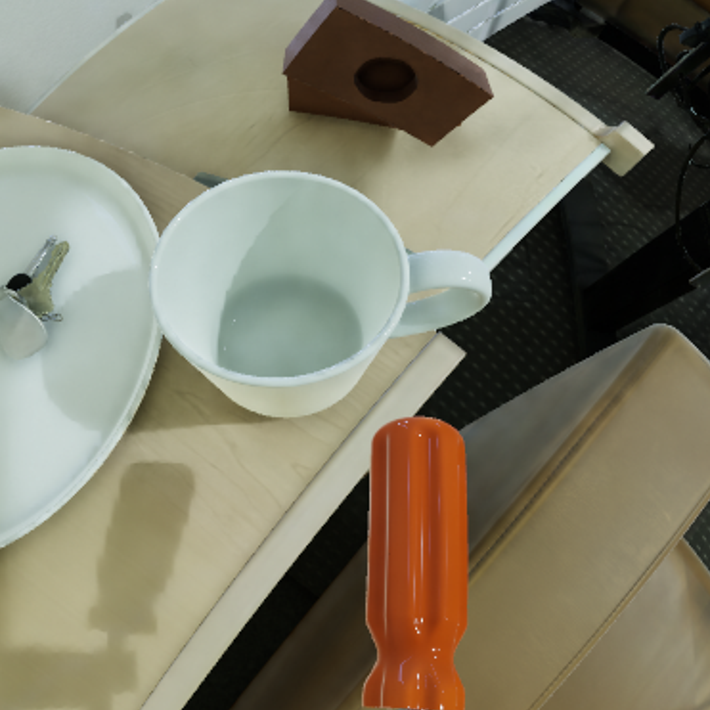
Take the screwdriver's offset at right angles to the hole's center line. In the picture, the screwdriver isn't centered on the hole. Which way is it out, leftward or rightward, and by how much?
Rightward, 2 mm
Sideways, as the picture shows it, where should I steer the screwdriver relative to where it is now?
Further left
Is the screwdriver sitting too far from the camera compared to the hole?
No
